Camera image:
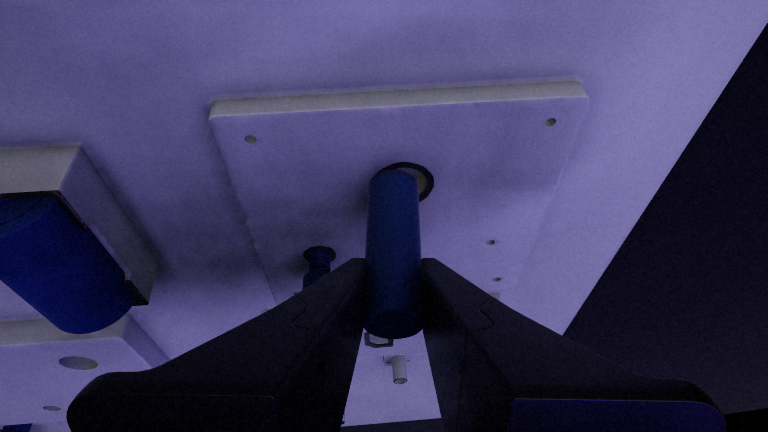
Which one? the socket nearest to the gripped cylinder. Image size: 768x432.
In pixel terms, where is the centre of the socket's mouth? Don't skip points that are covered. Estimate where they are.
x=401, y=185
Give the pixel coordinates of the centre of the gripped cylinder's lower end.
x=393, y=186
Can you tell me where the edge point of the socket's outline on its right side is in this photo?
x=427, y=182
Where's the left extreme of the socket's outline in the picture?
x=376, y=189
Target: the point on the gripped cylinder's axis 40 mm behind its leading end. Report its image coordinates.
x=392, y=293
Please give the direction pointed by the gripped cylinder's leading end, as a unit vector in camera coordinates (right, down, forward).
[0.02, -0.76, 0.65]
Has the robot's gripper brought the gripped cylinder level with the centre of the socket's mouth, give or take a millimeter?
No
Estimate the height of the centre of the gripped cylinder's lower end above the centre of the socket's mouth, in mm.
5 mm
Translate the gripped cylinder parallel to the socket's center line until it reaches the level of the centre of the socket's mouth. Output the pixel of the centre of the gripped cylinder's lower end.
x=391, y=175
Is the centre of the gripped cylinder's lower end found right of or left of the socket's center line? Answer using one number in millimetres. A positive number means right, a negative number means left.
-3
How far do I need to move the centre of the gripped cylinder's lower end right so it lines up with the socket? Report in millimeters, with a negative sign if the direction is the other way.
3
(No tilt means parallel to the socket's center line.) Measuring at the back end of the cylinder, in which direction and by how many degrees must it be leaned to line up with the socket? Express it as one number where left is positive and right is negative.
-5.4°
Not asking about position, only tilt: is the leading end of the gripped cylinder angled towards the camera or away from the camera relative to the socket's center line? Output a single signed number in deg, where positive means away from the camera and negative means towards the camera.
1.5
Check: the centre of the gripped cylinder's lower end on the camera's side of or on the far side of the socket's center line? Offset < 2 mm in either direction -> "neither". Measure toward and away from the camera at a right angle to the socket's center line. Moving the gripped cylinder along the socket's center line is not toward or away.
Camera's side
